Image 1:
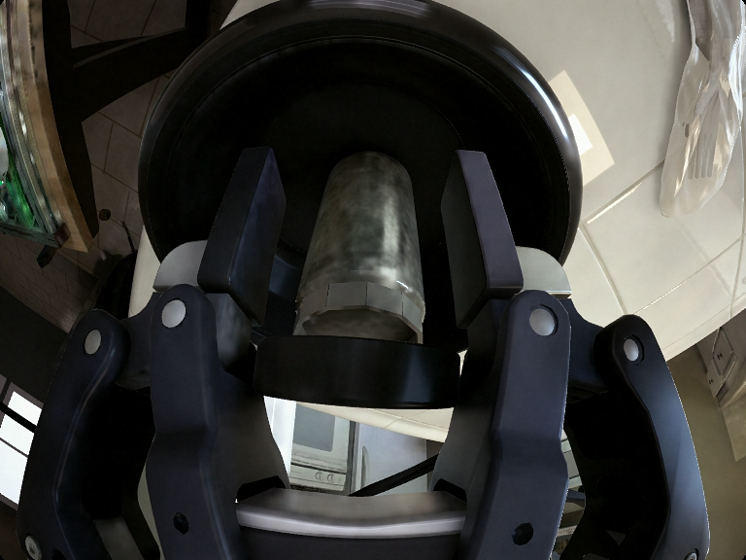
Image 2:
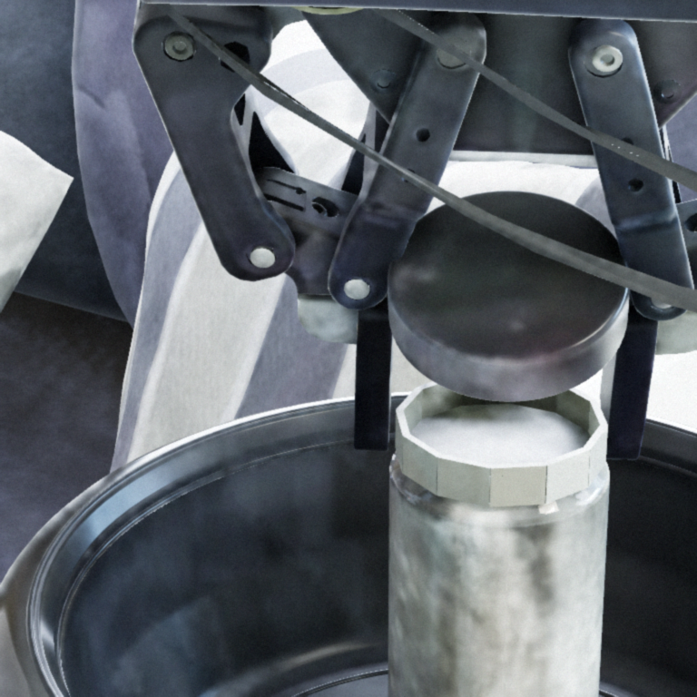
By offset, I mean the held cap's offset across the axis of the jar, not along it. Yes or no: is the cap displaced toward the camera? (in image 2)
No
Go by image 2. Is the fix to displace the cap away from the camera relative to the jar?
No
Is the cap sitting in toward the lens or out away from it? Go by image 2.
out
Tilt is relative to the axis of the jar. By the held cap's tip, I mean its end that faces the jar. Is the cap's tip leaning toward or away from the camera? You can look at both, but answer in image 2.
It's leaning away from the camera.
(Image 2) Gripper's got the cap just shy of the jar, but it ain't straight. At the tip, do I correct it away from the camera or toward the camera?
Toward
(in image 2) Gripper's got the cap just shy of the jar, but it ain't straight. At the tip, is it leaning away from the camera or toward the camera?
Away
